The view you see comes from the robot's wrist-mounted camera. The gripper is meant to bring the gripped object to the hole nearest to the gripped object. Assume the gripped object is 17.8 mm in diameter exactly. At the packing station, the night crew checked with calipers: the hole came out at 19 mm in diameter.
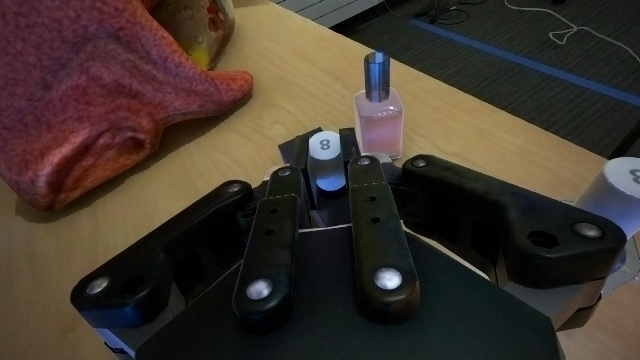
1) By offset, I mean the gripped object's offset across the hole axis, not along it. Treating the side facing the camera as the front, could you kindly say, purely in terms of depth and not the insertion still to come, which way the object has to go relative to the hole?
Toward the front

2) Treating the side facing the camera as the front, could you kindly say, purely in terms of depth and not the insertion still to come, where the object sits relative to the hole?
Behind it

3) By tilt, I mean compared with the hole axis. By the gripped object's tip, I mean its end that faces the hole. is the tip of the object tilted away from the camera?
yes

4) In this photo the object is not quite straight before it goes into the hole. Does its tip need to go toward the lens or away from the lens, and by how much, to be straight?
Toward the lens, 8.9°

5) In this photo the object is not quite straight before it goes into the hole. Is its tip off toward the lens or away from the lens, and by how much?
Away from the lens, 8.9°
